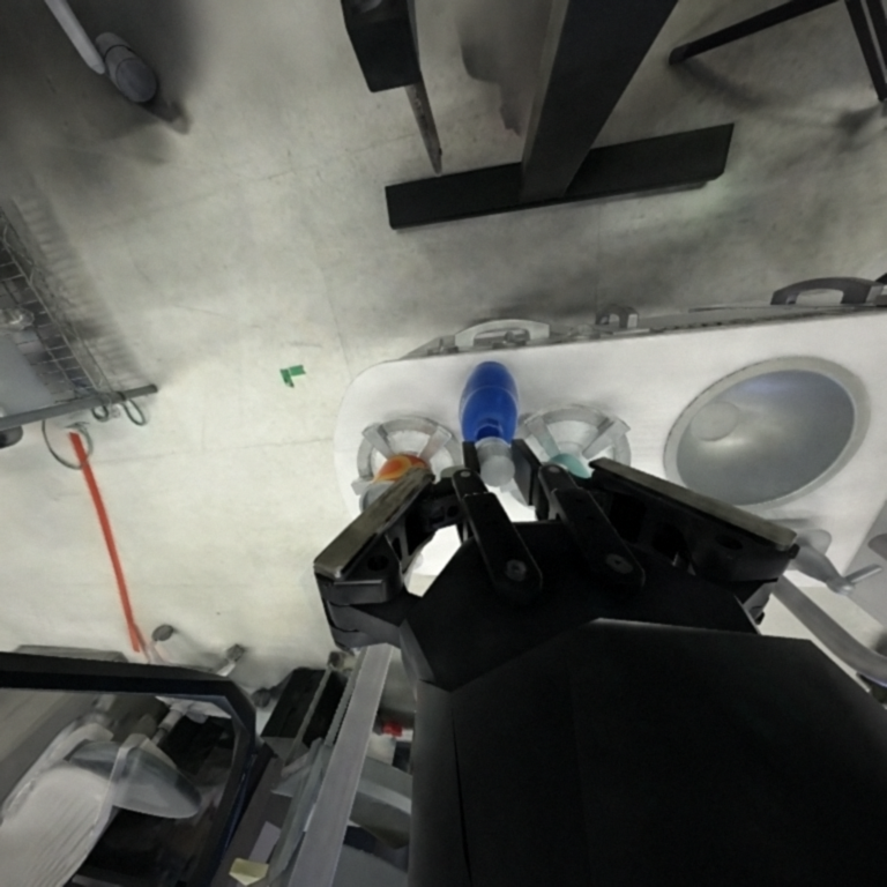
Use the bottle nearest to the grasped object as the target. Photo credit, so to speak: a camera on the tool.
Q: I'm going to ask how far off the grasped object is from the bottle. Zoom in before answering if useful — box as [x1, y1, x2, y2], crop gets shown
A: [430, 400, 550, 520]
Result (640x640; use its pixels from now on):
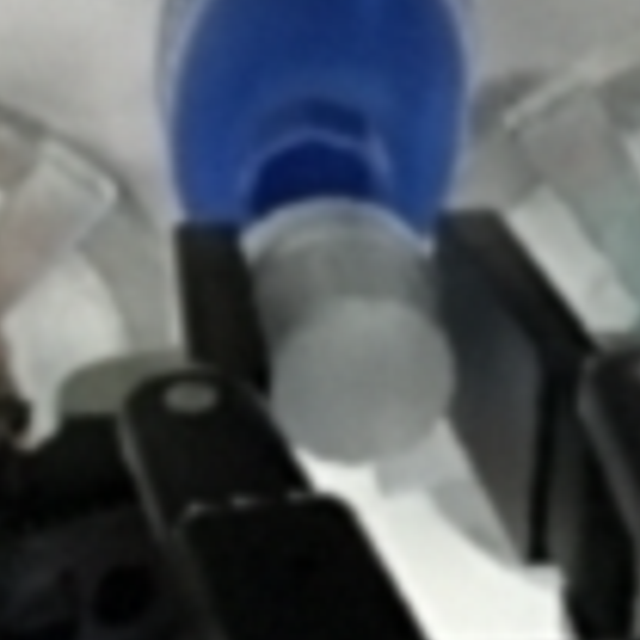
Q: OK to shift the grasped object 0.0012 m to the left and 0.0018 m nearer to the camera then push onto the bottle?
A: No. Tilt the grasped object's rear end 9 degrees to the left and 5 degrees further from the camera, pivoting on its leading end. Then make that move, and guide it straight on.
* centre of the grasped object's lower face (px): (325, 299)
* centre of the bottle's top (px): (314, 198)
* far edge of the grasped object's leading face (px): (327, 398)
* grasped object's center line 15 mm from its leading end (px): (347, 351)
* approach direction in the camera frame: [0.14, -0.41, 0.90]
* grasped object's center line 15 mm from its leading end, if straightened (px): (326, 363)
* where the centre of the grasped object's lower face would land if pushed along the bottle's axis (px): (323, 211)
